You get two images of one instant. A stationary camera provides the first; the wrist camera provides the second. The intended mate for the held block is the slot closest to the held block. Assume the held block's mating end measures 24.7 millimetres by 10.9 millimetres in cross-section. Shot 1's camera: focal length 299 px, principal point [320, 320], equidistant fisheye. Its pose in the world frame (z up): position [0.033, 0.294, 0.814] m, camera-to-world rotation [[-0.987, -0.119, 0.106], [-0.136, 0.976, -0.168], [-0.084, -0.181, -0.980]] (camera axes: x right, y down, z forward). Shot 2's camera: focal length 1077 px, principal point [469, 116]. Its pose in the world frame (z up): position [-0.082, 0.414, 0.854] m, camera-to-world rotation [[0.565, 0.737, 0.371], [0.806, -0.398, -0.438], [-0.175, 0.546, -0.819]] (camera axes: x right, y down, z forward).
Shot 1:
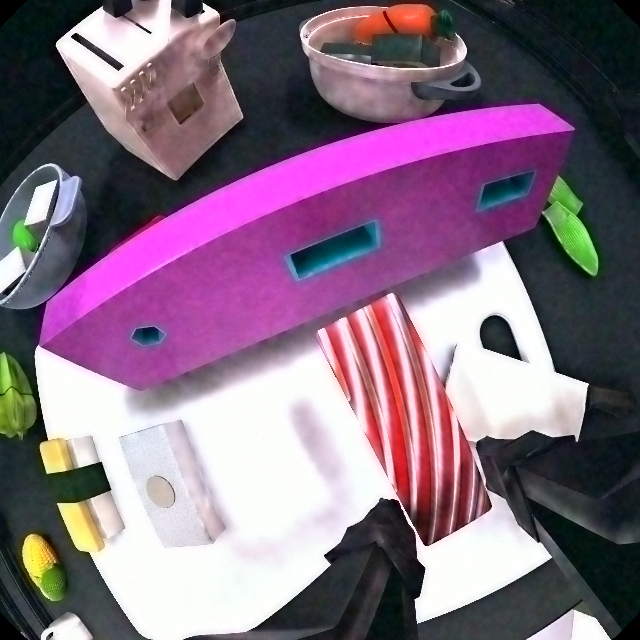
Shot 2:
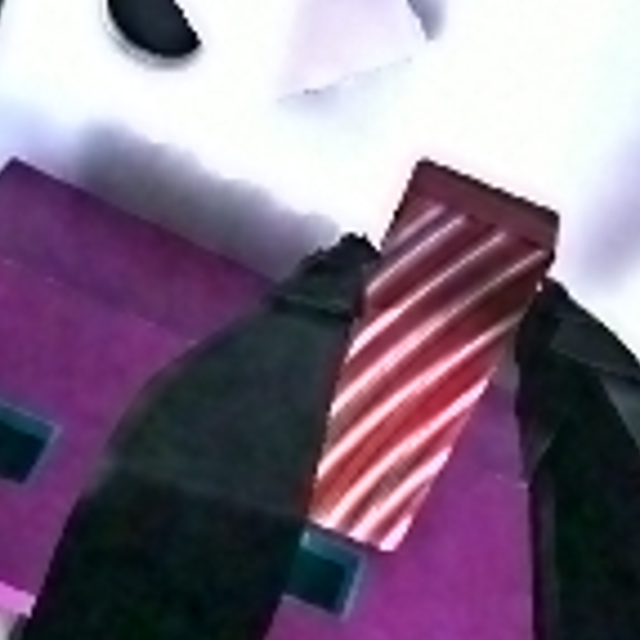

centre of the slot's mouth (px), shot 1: [335, 250]
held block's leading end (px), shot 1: [353, 313]
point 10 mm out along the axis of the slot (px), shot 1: [348, 276]
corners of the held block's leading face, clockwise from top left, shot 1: [312, 332], [396, 290], [388, 297], [315, 334]
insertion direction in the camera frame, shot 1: [-0.33, -0.82, 0.47]
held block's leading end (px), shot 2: [339, 507]
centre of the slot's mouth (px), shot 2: [292, 561]
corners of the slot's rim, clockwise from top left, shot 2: [243, 506], [361, 556], [341, 616], [218, 566]
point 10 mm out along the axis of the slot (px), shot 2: [304, 550]
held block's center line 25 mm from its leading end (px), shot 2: [381, 419]
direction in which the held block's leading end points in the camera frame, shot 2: [-0.36, 0.79, 0.49]
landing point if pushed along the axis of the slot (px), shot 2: [316, 527]
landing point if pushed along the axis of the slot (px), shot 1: [332, 269]

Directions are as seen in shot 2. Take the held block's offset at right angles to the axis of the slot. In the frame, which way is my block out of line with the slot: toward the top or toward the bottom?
top

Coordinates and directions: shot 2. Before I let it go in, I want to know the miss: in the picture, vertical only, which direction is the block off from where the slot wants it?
Up

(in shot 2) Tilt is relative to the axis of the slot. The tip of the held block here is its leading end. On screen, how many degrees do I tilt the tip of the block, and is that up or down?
22.8°, up

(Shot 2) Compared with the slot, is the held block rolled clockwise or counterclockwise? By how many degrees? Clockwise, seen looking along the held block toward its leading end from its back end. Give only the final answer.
1.0° clockwise

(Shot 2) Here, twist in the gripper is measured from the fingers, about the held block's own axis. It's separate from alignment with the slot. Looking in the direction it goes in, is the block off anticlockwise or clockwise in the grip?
clockwise

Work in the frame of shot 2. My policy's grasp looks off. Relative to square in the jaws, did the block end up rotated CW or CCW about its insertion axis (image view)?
CW

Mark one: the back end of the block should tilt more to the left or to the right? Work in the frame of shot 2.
left

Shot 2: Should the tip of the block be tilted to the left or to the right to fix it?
The tip should be tilted to the right.

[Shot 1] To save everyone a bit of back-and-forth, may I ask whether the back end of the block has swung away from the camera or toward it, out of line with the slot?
Away

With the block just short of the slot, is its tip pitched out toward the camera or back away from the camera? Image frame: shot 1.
Out toward the camera

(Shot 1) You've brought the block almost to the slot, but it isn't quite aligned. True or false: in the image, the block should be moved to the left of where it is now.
False

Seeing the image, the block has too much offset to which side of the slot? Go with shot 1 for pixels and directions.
The left
